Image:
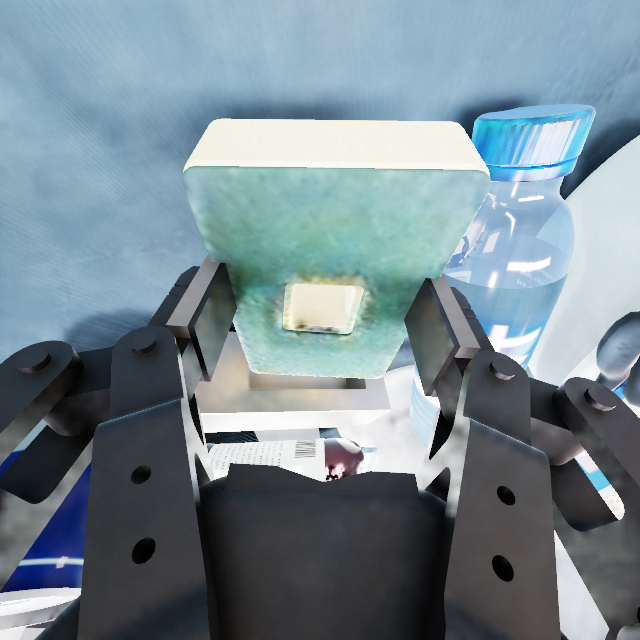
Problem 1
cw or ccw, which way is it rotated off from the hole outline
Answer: cw
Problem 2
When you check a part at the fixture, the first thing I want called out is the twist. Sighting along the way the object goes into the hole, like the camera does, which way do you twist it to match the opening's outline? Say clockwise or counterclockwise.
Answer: counterclockwise
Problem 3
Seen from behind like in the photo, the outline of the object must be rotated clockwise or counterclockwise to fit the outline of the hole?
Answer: counterclockwise
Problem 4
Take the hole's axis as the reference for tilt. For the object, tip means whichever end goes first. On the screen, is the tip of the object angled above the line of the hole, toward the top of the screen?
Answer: No
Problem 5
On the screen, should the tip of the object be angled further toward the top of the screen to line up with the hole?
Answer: Yes
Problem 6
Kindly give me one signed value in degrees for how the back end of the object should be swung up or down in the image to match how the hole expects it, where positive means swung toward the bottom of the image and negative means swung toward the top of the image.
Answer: +2°
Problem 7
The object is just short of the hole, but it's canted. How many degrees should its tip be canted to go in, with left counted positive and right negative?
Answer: +16°
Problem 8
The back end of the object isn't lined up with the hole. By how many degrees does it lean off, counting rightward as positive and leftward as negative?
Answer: -16°
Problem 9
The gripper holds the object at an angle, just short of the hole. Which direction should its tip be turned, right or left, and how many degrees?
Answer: Left, 16 degrees
